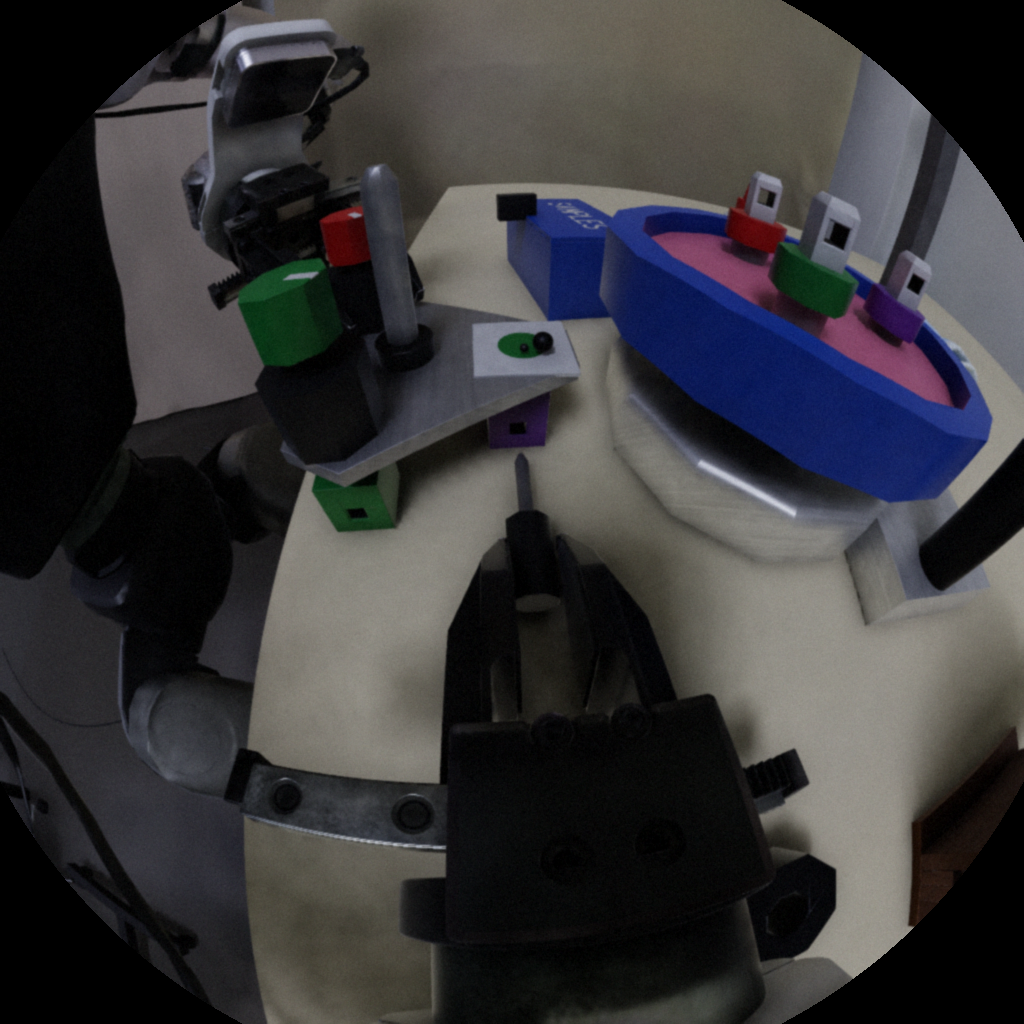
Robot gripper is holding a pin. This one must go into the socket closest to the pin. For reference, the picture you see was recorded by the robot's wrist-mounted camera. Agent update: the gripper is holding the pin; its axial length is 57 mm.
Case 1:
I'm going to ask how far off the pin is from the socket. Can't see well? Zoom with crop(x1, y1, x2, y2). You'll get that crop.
crop(460, 410, 590, 540)
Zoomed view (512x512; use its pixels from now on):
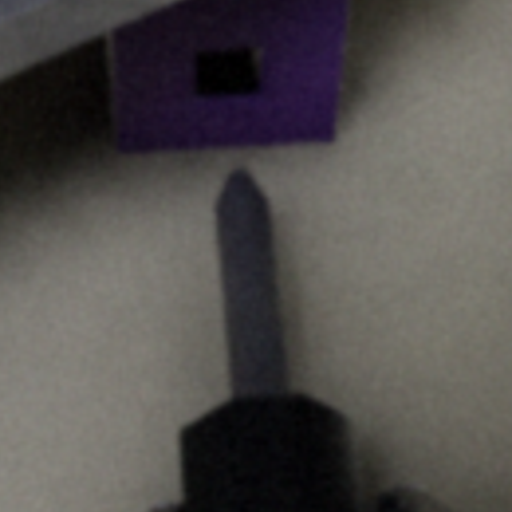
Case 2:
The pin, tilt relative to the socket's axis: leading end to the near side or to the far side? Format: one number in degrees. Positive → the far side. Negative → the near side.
1
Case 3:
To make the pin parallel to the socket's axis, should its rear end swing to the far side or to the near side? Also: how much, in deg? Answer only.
far side, 1°
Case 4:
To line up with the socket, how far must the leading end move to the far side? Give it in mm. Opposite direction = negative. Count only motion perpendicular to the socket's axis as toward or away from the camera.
-2
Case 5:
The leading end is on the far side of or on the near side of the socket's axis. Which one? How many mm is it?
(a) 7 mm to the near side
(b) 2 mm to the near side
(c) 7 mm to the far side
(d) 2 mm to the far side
d
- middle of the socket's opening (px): [228, 77]
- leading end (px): [238, 174]
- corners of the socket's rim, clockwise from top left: [195, 55], [261, 51], [260, 98], [196, 102]
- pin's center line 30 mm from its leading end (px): [266, 449]
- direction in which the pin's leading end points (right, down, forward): [-0.06, -0.83, 0.56]
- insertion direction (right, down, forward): [-0.09, -0.83, 0.55]
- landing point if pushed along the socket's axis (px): [227, 95]
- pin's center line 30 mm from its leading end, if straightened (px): [274, 450]
